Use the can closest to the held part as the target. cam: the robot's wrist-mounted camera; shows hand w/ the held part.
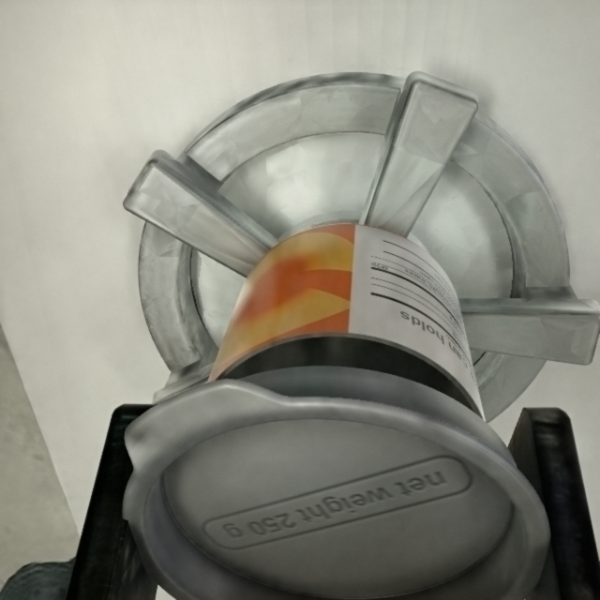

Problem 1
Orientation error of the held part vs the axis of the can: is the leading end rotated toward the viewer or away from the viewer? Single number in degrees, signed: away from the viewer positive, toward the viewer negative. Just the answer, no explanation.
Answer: -7.9
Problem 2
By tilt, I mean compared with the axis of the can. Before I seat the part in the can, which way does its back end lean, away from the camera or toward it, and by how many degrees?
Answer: Away from the camera, by 7.9 degrees.
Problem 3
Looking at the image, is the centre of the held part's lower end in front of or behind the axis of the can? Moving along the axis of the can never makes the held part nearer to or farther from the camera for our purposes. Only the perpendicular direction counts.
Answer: in front
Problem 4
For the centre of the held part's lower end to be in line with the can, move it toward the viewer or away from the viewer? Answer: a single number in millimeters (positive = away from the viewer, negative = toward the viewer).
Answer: 17.3
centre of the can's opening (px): [337, 457]
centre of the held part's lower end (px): [333, 499]
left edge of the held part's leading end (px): [156, 484]
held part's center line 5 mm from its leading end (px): [331, 525]
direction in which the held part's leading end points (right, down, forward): [0.10, -0.60, 0.79]
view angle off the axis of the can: 42.3°
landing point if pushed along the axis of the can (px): [341, 393]
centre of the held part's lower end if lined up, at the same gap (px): [330, 569]
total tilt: 7.9°
